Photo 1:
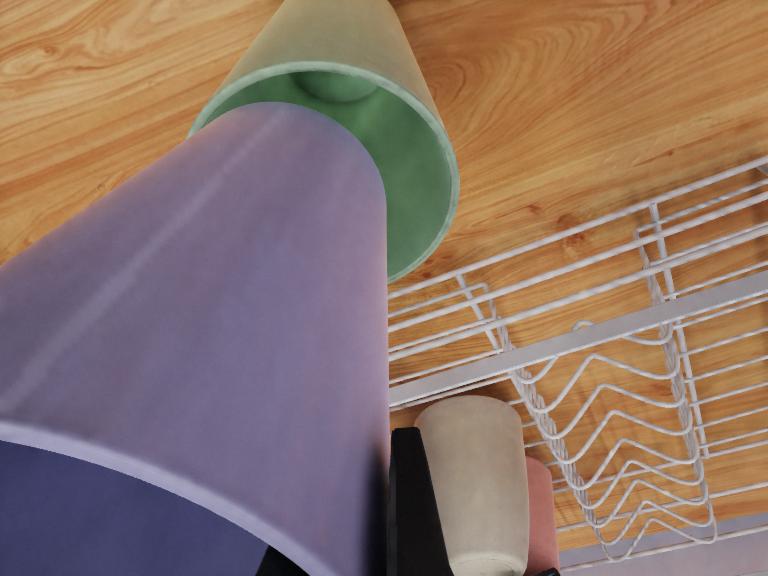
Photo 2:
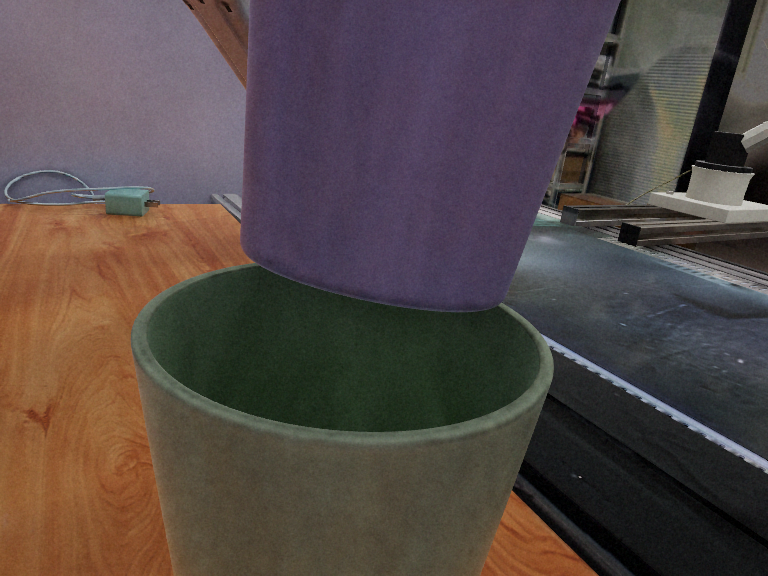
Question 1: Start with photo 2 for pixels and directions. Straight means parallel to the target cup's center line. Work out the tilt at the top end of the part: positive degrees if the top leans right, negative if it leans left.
+6°
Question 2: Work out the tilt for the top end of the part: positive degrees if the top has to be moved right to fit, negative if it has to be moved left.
-6°
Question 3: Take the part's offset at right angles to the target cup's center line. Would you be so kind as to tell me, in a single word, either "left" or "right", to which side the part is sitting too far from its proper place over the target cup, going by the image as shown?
right
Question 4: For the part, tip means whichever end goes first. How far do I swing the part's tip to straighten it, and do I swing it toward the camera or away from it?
7°, away from the camera
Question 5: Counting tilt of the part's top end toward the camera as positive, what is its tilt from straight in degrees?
-7°
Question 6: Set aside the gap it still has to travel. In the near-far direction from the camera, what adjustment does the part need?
Move it nearer the camera.
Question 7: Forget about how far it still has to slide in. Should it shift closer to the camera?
Yes
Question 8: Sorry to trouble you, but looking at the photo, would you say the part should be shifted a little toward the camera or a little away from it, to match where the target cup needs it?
toward
